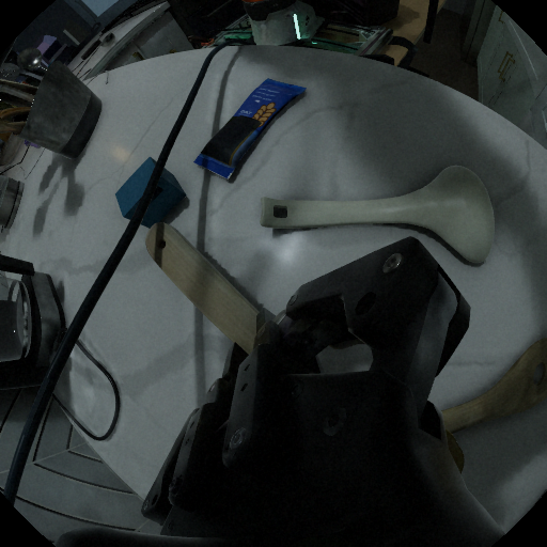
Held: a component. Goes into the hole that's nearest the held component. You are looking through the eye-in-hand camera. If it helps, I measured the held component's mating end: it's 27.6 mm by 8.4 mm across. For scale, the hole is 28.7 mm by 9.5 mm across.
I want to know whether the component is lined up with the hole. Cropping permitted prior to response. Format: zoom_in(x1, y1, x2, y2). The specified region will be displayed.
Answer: zoom_in(70, 110, 290, 330)
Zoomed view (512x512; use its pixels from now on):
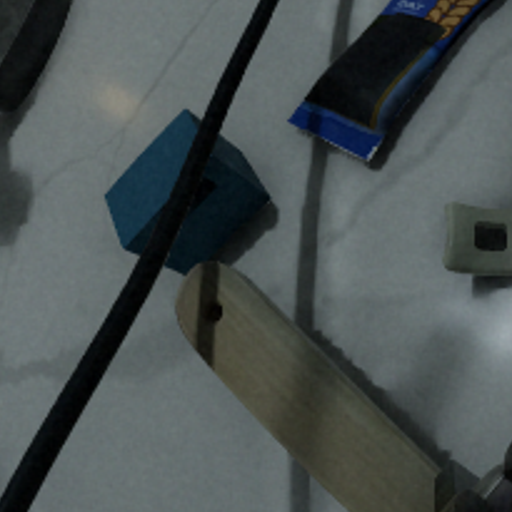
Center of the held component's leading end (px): (191, 278)
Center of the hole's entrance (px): (185, 206)
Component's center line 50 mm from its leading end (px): (276, 375)
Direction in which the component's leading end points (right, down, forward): [-0.73, -0.64, 0.24]
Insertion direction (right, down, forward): [-0.58, -0.78, 0.25]
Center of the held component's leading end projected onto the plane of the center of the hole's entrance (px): (158, 206)

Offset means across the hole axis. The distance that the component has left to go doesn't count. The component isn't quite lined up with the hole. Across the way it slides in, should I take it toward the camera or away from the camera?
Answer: away

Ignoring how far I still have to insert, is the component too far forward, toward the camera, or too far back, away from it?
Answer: It's too far forward.

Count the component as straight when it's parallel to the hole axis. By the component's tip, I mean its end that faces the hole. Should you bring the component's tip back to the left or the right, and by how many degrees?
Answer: The right, 11°

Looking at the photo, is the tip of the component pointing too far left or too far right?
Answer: It's pointing too far left.

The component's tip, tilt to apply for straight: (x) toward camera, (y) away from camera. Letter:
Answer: x
